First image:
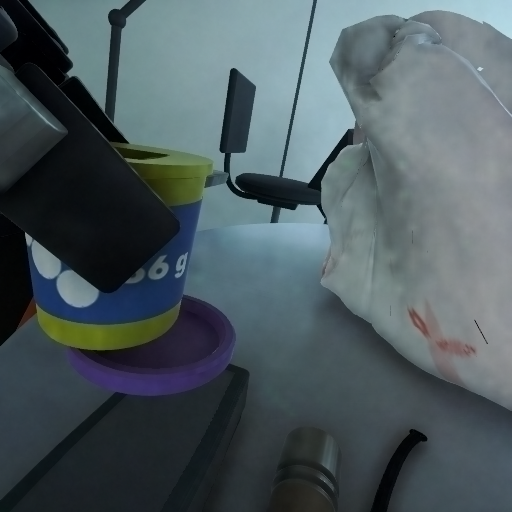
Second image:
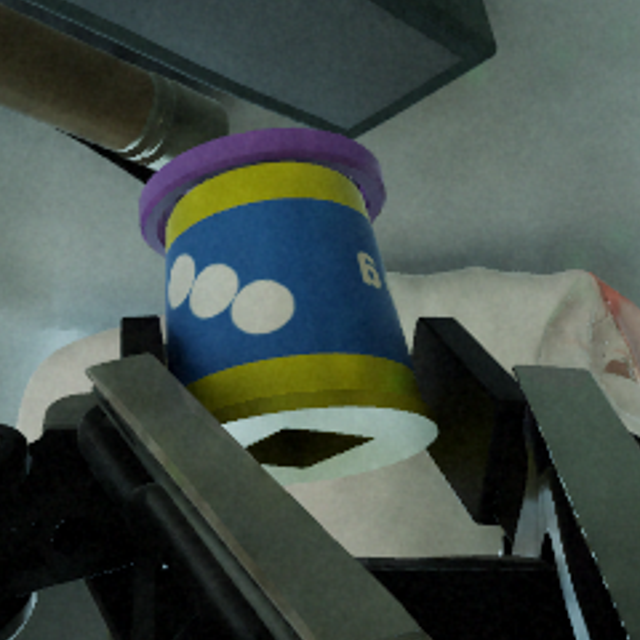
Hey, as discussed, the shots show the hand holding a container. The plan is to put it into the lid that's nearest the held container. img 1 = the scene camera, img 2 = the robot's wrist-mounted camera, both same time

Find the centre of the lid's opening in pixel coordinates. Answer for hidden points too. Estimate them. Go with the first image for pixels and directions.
(156, 324)
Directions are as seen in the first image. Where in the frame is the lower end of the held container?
(113, 313)
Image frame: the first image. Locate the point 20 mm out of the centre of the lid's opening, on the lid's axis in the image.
(161, 267)
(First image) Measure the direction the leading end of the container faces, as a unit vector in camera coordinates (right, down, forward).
[-0.13, 0.93, 0.33]
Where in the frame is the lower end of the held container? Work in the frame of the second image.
(263, 215)
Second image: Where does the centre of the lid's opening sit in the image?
(261, 221)
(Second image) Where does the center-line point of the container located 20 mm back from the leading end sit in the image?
(276, 308)
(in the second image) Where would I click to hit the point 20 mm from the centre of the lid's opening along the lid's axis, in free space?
(272, 308)
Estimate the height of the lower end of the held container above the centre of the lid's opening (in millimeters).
5.7
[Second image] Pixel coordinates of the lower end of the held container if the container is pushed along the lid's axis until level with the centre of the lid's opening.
(259, 189)
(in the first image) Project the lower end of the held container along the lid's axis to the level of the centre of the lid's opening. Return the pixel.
(112, 330)
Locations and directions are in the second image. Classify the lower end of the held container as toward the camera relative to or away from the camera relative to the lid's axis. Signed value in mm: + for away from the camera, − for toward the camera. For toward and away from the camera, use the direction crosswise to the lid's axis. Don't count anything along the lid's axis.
-13.2
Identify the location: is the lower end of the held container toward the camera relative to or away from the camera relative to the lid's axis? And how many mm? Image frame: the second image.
13.2 mm toward
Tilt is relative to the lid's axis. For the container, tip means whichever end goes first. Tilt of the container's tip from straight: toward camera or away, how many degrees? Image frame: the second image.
Away, 2.0°
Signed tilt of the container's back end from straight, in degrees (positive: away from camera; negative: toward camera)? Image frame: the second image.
-2.0°
